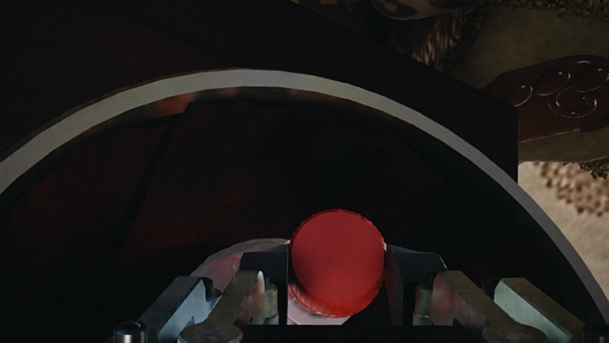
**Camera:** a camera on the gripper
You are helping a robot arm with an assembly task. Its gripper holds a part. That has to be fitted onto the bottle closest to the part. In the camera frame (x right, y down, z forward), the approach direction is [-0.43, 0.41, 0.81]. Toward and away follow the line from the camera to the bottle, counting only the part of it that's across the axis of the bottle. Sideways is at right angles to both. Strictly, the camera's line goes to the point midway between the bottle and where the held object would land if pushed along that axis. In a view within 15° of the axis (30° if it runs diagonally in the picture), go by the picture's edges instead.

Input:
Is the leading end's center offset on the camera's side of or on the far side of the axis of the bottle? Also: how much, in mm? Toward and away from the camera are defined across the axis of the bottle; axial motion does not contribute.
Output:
0.0 mm
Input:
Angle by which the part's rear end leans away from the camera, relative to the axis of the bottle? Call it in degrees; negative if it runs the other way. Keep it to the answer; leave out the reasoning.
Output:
-23
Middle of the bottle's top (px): (316,280)
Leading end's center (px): (334,269)
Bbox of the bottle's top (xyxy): [271, 234, 359, 329]
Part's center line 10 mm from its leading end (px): (336,262)
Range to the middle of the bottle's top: 24.3 cm
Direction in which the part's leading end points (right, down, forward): [-0.02, 0.36, 0.93]
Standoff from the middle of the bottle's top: 12.3 mm
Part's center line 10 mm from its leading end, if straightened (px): (349,259)
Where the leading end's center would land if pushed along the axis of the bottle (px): (317,281)
